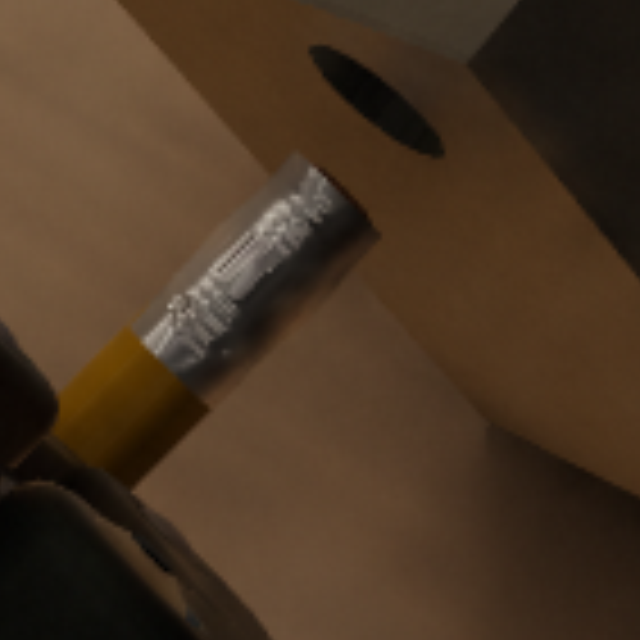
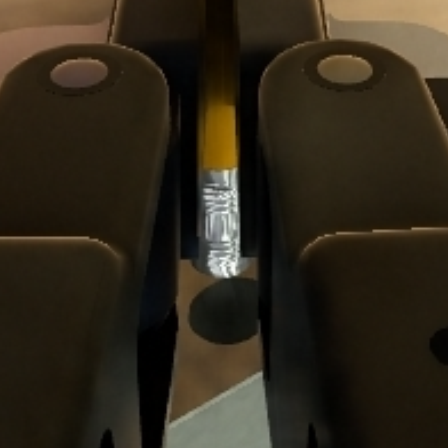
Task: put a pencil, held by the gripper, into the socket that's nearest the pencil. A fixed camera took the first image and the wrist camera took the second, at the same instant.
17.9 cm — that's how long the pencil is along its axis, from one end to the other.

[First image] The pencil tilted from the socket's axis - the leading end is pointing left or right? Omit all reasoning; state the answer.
right

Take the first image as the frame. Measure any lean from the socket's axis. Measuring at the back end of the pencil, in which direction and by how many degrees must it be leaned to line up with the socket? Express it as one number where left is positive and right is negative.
-5°

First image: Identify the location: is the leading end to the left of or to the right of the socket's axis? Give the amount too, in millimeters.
right, 1.9 mm

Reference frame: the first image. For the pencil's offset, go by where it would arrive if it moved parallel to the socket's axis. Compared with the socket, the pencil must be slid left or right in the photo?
Left

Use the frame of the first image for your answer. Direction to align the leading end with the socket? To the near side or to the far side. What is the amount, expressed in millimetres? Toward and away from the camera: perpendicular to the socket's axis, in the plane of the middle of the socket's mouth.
near side, 3.3 mm

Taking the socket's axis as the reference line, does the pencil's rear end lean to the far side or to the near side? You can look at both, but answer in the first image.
far side

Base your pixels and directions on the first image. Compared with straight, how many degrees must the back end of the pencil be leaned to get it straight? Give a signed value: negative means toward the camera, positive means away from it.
-12°
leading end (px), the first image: (345, 188)
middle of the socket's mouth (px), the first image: (376, 101)
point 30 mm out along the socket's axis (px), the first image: (68, 474)
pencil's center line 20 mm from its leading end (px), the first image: (119, 415)
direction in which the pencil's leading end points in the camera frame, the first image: [0.70, -0.71, 0.03]
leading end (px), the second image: (221, 260)
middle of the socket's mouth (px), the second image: (231, 309)
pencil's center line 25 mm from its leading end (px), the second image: (217, 80)
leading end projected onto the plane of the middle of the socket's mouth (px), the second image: (228, 286)
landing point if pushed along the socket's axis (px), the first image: (392, 130)

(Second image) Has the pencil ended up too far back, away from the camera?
Yes

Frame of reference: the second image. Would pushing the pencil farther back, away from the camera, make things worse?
Yes
